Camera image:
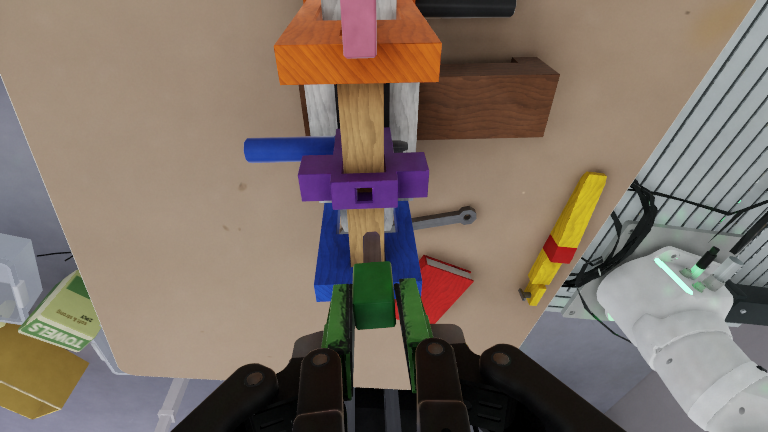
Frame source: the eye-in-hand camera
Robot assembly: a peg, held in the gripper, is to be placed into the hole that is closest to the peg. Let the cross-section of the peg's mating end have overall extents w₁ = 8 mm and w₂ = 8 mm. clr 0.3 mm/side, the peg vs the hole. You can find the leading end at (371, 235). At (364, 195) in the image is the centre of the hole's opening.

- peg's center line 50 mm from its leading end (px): (374, 313)
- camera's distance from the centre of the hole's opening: 20.7 cm
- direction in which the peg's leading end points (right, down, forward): [-0.05, -0.55, 0.83]
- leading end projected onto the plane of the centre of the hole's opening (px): (370, 203)
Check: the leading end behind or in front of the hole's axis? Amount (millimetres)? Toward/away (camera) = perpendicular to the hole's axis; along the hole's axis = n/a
behind, 5.3 mm
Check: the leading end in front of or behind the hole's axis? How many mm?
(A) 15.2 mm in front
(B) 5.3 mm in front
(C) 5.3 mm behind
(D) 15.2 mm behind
C
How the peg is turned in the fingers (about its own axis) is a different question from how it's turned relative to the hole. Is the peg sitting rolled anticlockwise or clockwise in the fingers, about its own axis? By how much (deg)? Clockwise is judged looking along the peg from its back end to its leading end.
anticlockwise, 1.8 degrees
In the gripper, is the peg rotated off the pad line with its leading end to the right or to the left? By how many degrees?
right, 0.2 degrees
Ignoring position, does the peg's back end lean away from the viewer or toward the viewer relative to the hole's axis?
toward
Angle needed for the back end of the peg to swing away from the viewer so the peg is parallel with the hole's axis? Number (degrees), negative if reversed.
3.9
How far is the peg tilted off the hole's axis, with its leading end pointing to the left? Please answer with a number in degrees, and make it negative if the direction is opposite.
-0.1
